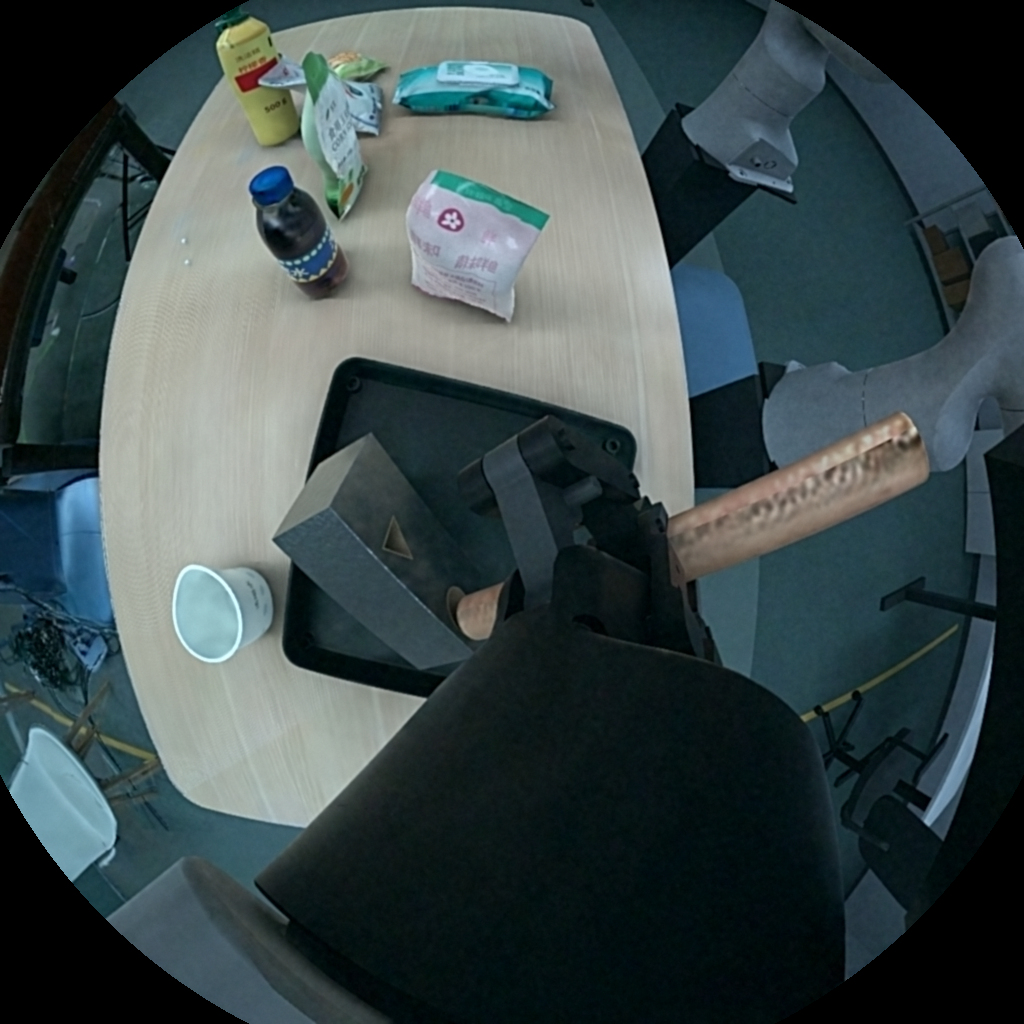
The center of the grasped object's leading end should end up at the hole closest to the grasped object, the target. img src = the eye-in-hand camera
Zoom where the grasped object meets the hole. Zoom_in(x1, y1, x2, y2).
zoom_in(380, 550, 520, 690)
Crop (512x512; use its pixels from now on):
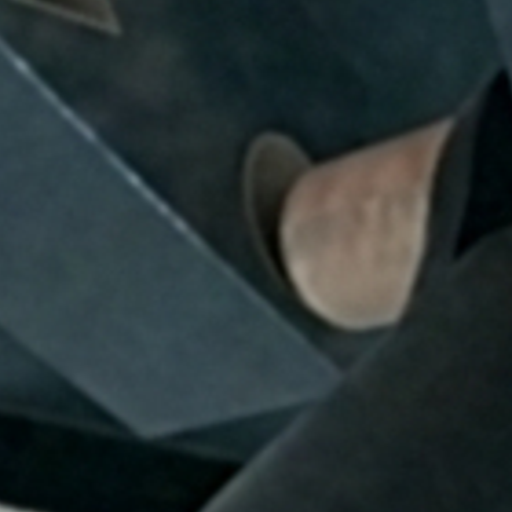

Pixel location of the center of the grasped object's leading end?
[344, 246]

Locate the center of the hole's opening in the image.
[294, 219]

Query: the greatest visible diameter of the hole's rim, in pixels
161 px

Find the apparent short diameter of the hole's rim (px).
73 px

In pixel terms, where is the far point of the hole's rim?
[328, 210]

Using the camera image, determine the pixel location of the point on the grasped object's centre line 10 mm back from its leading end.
[384, 235]

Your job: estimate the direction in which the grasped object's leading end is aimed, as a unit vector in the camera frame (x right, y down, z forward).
[-0.71, 0.37, 0.59]

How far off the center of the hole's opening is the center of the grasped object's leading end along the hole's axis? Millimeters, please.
15.1 mm

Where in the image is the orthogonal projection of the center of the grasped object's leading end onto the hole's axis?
[367, 197]

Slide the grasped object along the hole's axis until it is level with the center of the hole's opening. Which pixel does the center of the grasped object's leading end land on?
[268, 269]

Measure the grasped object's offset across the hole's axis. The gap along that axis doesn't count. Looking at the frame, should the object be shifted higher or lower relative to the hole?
Higher

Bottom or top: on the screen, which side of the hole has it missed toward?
bottom

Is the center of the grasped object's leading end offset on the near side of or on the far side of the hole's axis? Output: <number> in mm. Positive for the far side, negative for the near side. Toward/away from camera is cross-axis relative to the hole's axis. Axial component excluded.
-15.3

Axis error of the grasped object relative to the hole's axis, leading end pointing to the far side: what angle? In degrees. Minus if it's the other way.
22

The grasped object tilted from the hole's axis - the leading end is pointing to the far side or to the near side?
Far side
